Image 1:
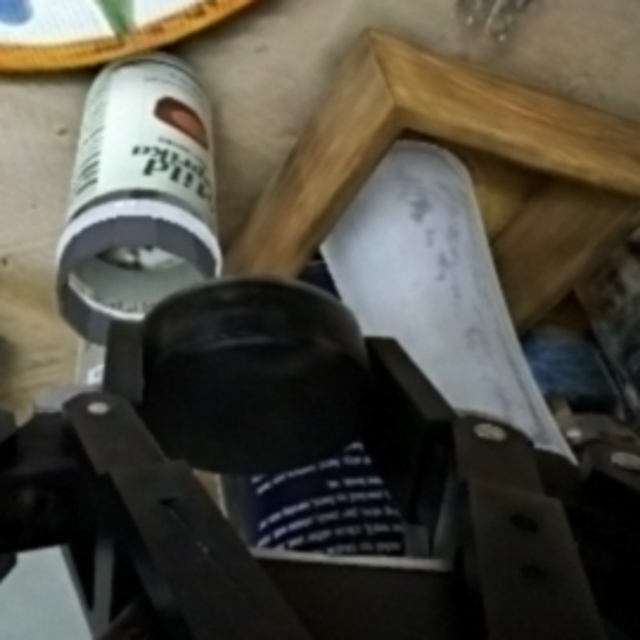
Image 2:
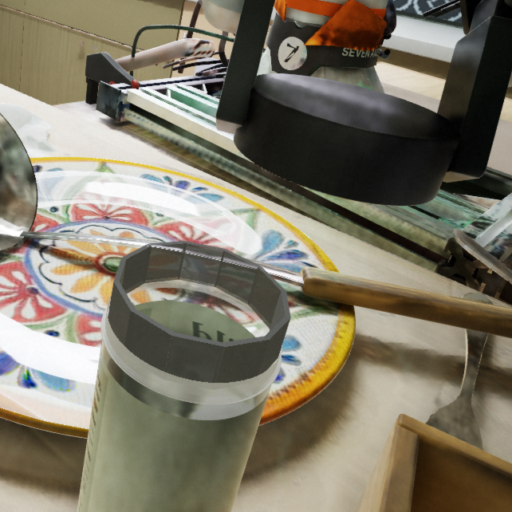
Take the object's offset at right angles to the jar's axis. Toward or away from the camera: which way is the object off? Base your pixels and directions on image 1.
Toward the camera
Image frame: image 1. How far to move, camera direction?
18 mm away from the camera.
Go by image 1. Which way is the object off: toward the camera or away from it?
Toward the camera, 18 mm.
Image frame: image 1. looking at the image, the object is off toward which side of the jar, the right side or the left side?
the right side
